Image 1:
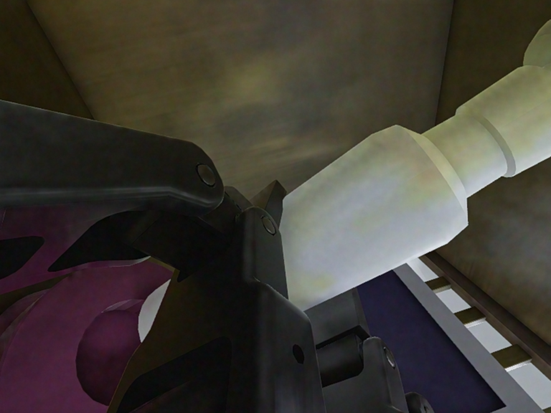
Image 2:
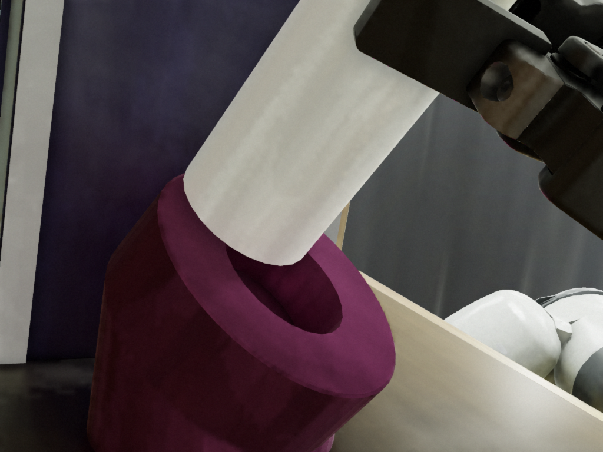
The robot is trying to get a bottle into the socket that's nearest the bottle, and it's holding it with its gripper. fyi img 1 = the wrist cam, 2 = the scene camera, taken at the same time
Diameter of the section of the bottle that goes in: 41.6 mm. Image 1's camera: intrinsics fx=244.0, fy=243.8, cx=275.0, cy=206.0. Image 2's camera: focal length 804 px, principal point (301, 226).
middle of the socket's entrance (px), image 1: (133, 346)
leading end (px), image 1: (178, 322)
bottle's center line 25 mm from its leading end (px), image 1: (210, 304)
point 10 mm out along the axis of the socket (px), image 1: (145, 342)
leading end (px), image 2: (246, 211)
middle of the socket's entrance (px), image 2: (285, 274)
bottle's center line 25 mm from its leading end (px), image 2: (294, 147)
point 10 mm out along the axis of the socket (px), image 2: (306, 251)
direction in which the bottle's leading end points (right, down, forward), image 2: [-0.55, 0.68, 0.47]
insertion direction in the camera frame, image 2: [-0.61, 0.68, 0.40]
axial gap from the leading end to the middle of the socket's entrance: 6.3 mm
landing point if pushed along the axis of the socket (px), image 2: (233, 226)
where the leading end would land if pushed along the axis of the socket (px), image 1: (171, 325)
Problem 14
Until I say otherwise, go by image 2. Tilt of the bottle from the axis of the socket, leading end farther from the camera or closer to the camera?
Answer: farther
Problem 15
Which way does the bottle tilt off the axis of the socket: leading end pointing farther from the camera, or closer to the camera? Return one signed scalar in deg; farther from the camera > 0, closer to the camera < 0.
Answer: 5
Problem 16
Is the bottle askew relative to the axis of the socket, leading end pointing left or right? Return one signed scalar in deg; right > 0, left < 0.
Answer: 3
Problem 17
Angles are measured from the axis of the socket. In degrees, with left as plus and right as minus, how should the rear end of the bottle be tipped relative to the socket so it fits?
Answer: -3°
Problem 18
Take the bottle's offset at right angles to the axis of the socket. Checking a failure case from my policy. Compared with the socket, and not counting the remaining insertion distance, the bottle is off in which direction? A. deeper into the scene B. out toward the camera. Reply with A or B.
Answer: A
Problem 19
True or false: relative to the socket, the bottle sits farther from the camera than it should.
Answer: True
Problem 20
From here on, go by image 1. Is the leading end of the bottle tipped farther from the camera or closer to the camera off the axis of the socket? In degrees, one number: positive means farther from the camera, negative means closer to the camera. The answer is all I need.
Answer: -2
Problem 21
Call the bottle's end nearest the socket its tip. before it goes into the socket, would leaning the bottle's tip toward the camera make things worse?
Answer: yes
